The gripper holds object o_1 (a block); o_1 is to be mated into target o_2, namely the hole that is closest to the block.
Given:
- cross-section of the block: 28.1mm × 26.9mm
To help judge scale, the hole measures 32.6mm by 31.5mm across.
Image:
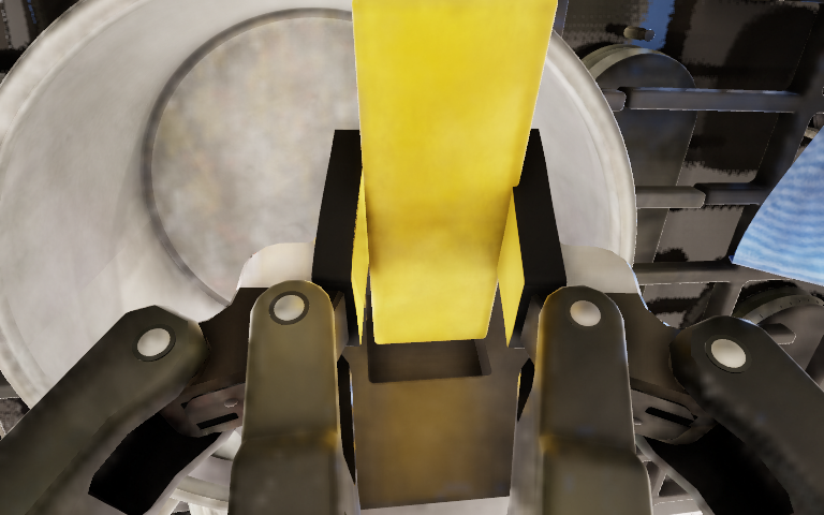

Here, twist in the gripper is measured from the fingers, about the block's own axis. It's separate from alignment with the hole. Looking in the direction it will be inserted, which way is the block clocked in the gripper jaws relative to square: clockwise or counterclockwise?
Counterclockwise
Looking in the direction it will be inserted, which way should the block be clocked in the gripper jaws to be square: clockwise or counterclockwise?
Clockwise
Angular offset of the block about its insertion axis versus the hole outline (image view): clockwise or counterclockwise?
clockwise
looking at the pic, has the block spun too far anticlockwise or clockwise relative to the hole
clockwise
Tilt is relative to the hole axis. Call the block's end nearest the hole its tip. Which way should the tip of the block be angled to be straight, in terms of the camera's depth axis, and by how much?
Toward the camera, 6°
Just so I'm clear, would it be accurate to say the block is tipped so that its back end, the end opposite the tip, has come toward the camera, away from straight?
Yes
